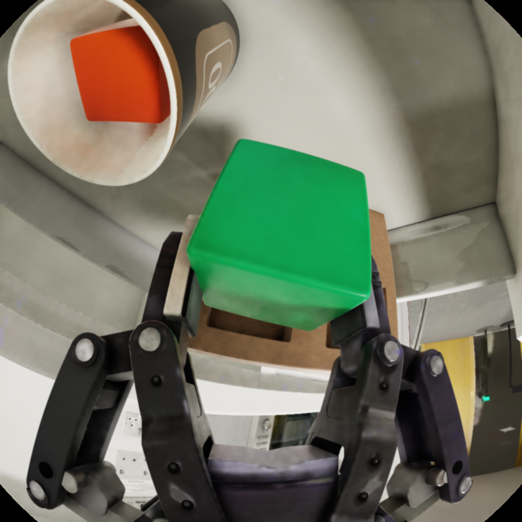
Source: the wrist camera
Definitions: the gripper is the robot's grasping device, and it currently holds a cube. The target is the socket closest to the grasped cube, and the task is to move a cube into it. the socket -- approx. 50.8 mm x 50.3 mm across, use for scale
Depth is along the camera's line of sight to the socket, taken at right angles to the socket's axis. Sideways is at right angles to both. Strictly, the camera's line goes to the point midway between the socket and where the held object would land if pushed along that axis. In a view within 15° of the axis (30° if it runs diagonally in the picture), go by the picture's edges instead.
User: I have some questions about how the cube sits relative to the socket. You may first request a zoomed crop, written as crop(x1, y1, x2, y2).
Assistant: crop(160, 180, 380, 400)
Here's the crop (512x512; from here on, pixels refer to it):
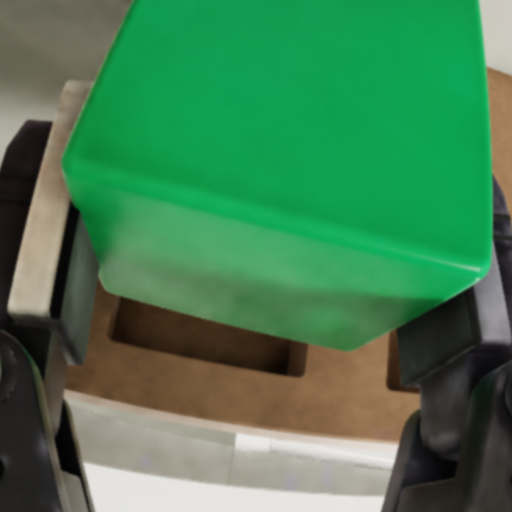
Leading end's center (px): (255, 208)
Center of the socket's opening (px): (222, 266)
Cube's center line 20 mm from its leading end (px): (273, 160)
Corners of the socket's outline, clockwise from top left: (149, 162), (322, 202), (303, 378), (104, 339)
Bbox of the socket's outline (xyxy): [104, 162, 322, 378]
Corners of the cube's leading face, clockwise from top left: (171, 84), (380, 138), (353, 354), (100, 292)
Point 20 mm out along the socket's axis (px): (237, 237)
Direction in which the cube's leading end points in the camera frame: [-0.12, 0.44, 0.89]
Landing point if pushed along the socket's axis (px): (224, 267)
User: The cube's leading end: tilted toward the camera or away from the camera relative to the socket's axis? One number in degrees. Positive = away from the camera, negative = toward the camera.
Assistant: 3
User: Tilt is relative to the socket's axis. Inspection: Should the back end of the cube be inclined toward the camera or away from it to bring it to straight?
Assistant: The back end should be inclined 3° away from the camera.
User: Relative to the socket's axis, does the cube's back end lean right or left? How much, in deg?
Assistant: 3° left
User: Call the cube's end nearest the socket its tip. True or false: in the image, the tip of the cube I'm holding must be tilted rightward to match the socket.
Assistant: False
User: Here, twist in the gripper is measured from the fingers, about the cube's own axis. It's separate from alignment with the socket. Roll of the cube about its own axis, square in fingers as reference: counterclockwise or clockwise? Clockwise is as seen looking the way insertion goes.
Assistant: Clockwise
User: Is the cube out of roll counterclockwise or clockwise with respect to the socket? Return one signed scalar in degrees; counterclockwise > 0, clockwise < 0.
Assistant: -3
